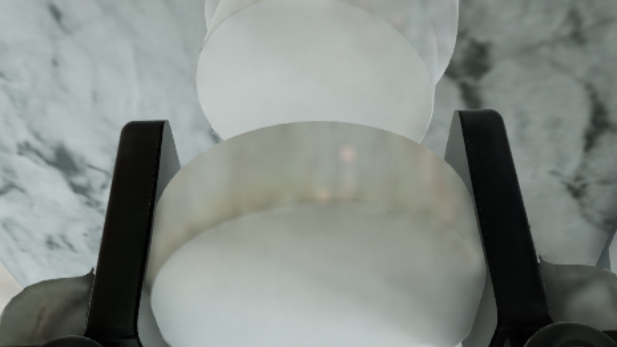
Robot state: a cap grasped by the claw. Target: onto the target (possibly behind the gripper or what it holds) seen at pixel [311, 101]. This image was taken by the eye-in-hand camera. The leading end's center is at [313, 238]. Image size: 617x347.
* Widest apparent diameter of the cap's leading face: 321 px
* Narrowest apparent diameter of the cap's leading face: 203 px
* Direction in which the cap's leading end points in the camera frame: [-0.01, -0.78, 0.63]
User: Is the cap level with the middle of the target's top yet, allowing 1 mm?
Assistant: No
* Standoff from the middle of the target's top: 27.9 mm
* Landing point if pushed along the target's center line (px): [338, 110]
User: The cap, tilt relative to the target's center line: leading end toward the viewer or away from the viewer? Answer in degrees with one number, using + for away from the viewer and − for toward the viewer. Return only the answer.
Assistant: 2.1
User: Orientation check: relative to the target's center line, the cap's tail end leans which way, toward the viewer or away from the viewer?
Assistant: Toward
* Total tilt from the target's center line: 10.4 degrees
